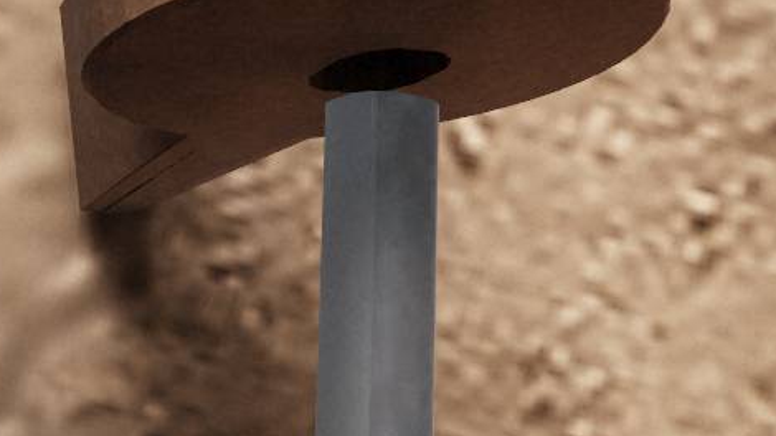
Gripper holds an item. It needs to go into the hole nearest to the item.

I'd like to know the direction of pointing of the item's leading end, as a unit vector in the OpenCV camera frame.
[0.02, -0.99, 0.11]
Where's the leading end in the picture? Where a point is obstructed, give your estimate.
(381, 106)
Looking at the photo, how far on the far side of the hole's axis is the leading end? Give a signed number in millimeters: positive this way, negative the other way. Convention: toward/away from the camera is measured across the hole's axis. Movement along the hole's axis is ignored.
-3.4
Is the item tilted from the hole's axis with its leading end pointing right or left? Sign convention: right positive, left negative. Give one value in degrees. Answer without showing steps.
8.8
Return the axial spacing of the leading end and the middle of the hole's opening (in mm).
4.8 mm
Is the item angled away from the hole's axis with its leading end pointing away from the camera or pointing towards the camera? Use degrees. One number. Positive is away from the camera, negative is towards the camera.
0.8
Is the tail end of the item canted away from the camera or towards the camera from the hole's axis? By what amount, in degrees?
Towards, 0.8°
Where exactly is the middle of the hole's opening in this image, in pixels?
(379, 72)
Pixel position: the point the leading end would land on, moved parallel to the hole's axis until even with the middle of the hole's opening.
(376, 64)
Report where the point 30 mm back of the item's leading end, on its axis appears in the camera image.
(375, 384)
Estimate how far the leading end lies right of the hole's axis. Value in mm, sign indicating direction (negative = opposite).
-0.2
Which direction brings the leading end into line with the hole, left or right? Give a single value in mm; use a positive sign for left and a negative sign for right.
-0.2
